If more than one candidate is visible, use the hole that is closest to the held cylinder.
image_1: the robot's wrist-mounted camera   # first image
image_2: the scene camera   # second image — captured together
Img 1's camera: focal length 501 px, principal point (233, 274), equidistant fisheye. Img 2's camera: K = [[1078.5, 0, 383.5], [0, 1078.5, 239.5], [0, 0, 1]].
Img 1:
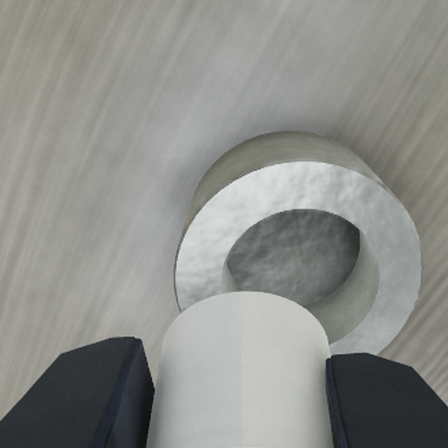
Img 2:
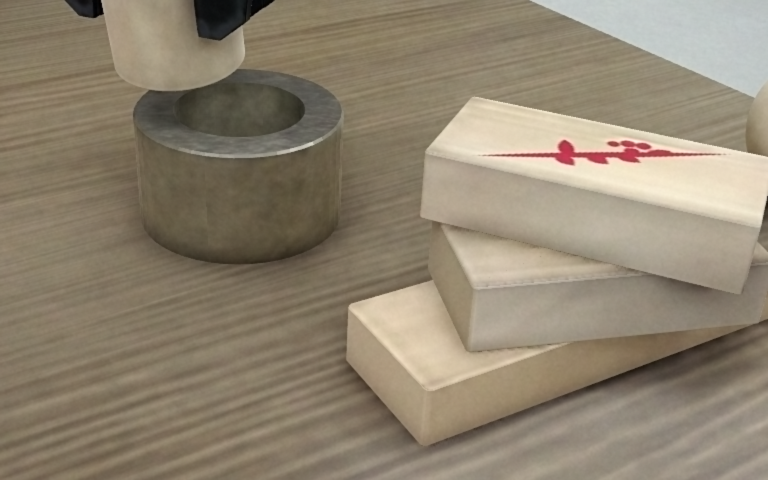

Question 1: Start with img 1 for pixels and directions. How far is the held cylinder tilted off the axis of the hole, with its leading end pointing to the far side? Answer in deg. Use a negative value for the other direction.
-9

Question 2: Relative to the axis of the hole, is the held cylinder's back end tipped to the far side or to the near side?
Far side

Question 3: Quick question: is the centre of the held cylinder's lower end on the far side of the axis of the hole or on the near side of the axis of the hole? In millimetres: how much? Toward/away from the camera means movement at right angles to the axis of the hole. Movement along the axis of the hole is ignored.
Far side, 6.2 mm

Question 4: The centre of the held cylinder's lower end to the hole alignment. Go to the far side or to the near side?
Near side

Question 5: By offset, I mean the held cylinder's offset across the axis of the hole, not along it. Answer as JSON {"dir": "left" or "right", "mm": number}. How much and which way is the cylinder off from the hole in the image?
{"dir": "left", "mm": 11.4}
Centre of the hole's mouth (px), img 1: (301, 285)
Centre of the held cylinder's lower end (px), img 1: (245, 356)
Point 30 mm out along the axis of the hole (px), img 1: (323, 386)
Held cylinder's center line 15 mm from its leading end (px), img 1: (246, 424)
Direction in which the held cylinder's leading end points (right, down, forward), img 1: [0.01, -0.58, 0.81]
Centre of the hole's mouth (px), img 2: (239, 108)
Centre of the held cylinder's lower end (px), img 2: (180, 58)
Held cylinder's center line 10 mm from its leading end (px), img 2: (173, 17)
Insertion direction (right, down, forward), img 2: [-0.05, 0.85, 0.52]
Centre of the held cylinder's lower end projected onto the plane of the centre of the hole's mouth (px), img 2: (182, 108)
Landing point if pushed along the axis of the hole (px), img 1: (245, 319)
